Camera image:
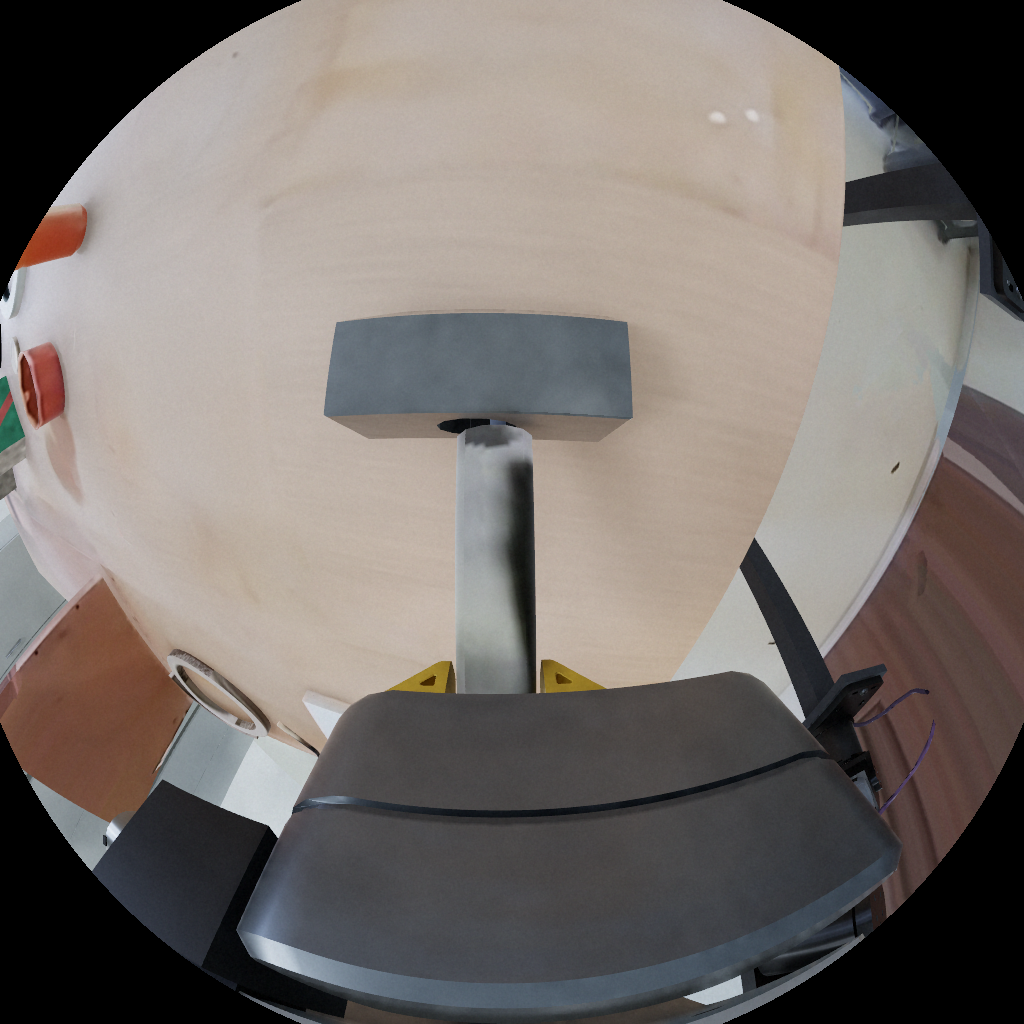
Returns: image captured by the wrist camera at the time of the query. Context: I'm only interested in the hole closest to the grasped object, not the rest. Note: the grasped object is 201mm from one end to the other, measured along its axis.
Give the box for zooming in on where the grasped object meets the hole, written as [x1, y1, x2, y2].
[320, 300, 680, 660]
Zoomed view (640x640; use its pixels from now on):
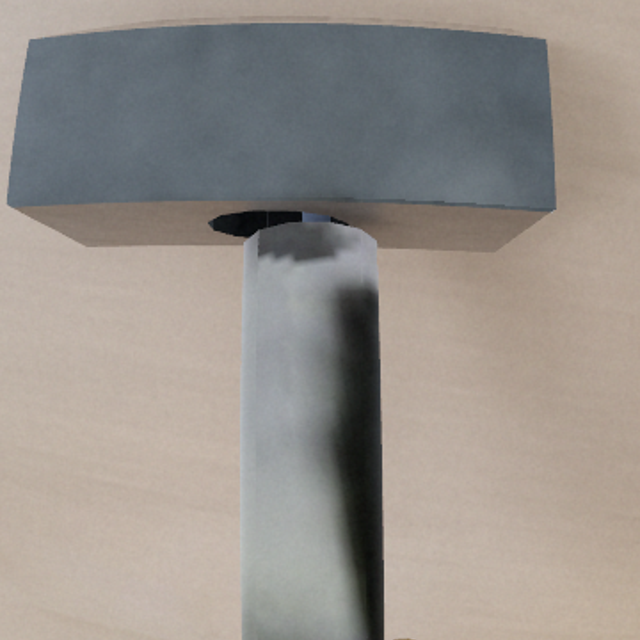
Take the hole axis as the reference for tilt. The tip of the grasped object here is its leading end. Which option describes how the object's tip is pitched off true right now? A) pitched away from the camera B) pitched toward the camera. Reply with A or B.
A
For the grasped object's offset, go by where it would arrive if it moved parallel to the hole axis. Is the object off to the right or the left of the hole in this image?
The right
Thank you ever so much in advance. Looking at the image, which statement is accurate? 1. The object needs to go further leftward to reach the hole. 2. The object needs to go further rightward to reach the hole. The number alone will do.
1
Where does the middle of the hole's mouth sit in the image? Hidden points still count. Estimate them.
(279, 226)
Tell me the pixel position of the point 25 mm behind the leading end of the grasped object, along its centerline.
(308, 368)
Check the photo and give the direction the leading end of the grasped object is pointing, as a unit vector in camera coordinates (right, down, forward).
[0.00, -0.98, 0.18]
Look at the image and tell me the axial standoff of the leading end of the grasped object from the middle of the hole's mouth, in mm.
4.1
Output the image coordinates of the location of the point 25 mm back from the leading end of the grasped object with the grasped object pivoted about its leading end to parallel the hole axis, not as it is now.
(307, 371)
